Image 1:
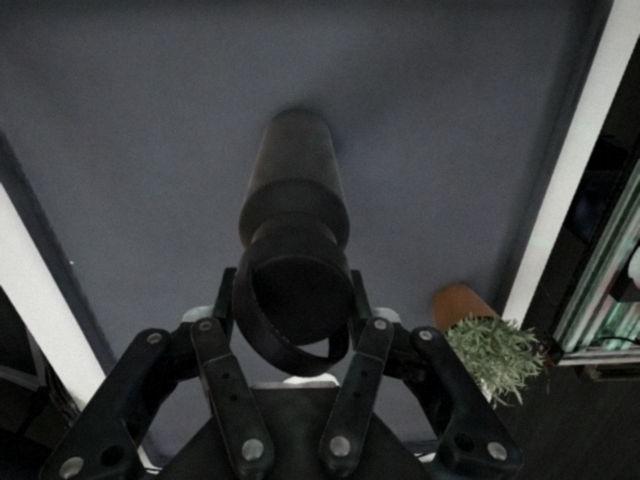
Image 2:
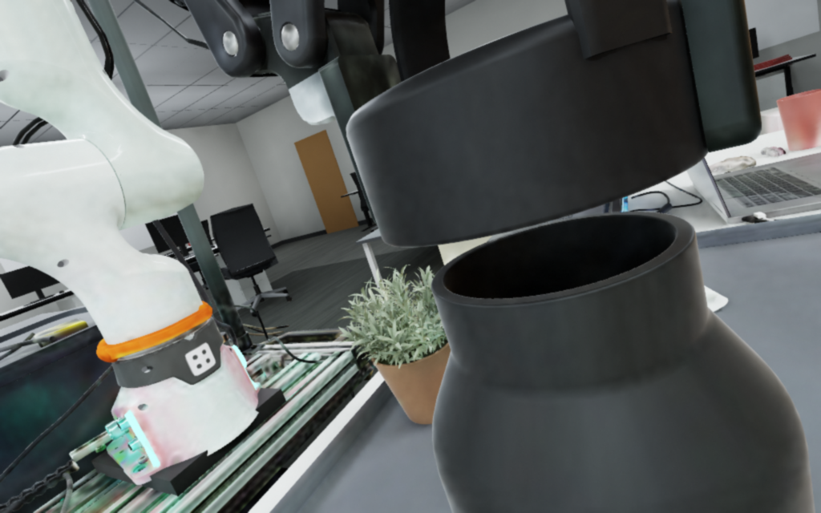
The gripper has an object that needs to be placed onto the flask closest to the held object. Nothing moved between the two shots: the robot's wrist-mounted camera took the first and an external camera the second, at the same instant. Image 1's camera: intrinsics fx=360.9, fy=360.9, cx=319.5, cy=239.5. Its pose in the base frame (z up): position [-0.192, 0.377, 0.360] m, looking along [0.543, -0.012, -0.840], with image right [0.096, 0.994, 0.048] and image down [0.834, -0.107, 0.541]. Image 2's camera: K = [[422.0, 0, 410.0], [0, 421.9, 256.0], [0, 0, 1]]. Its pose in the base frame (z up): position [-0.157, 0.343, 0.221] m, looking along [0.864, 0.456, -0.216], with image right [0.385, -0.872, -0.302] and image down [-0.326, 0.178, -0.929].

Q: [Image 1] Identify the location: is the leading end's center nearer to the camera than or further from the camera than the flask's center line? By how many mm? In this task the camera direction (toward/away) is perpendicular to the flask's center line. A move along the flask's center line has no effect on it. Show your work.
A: Image 1: leading end at [294, 275], flask at [293, 266]
Image 2: leading end at [526, 194], flask at [548, 250]
Let g be the gap along the axis, d the offset away from image 1's camera, and s the offset to the right in image 1
s ≈ 0.3 mm
In image 1 it looks 5.2 mm out along the axis: 0.6 g + 0.8 d = 5.2
In image 2 it looks 11.8 mm out along the axis: 0.96 g + 0.27 d + 0.09 s = 11.8
Solving: g = 13.2 mm, d = -3.4 mm
=> 3.4 mm nearer
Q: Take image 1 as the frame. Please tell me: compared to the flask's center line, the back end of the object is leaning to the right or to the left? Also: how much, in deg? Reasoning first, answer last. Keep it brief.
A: Leading end at [294, 275]
50 mm back along its center line: [294, 350]
If it were straight, that would be at [292, 350]
The difference has a component of 1.5 px to the right
At about 2.38 px/mm, that's 1.5 / 2.38 = 0.6 mm
Its back end leans asin(0.6 / 50) = 1° that way, so its leading end points to the left
=> 1° right
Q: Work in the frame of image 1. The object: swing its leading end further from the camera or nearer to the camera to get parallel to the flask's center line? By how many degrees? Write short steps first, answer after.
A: Leading end at [294, 275]
50 mm back along its center line: [294, 350]
If it were straight, that would be at [292, 350]
The difference has a component of 0.3 px further from the camera
At about 1.61 px/mm, that's 0.3 / 1.61 = 0.2 mm
Its back end leans asin(0.2 / 50) = 0° that way
=> 0°
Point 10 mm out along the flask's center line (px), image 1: [293, 277]
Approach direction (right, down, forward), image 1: [-0.05, -0.54, 0.84]
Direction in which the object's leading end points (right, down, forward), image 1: [-0.06, -0.54, 0.84]
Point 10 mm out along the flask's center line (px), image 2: [537, 205]
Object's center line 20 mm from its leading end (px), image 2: [499, 92]
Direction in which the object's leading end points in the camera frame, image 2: [0.31, 0.93, 0.21]
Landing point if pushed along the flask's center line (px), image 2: [542, 256]
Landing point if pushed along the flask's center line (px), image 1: [294, 261]
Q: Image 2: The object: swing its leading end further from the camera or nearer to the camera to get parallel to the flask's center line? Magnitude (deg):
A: 0°
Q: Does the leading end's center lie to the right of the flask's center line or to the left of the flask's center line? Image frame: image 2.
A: Left
